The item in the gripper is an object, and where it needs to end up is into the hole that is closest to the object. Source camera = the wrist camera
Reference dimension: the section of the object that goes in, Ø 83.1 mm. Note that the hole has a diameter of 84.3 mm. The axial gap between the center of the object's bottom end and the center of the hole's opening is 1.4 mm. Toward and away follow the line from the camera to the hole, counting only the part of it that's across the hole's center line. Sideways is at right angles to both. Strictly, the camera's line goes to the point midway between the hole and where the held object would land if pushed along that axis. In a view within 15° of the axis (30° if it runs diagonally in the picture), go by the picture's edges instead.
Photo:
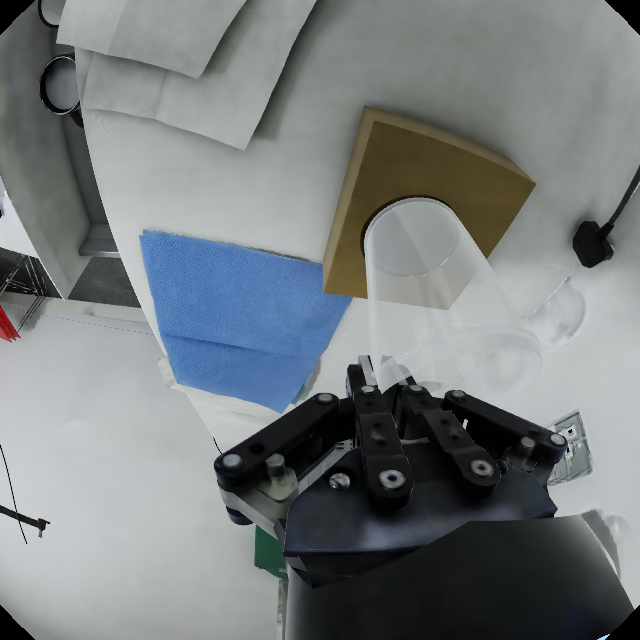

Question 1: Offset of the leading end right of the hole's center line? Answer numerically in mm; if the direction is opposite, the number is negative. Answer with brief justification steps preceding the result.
Leading end at (413, 239), hole at (412, 240)
Gap along the axis ≈ 1.4 mm
Pushed straight in, it lands at (413, 238)
Its miss has a component of 1.4 px right
Scale that way ≈ 1.23 px/mm
Offset = 1.4 / 1.23 = 1.1 mm
Final answer: 1.1
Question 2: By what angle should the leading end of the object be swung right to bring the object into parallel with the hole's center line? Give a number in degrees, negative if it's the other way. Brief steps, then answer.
Leading end at (413, 239)
50 mm back along its center line: (429, 285)
If it were straight, that would be at (428, 286)
The difference has a component of 0.4 px right
At about 1.44 px/mm, that's 0.4 / 1.44 = 0.3 mm
Its rear end leans asin(0.3 / 50) = 0° that way
Final answer: 0
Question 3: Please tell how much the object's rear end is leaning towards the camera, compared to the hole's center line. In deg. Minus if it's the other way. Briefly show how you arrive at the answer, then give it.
If it were straight, the object would be seen about 41° from end-on
It's seen about 41° from end-on
Its rear end leans 41 - 41 = 0°
Final answer: 0
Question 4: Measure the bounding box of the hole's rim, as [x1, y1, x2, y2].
[359, 194, 461, 276]
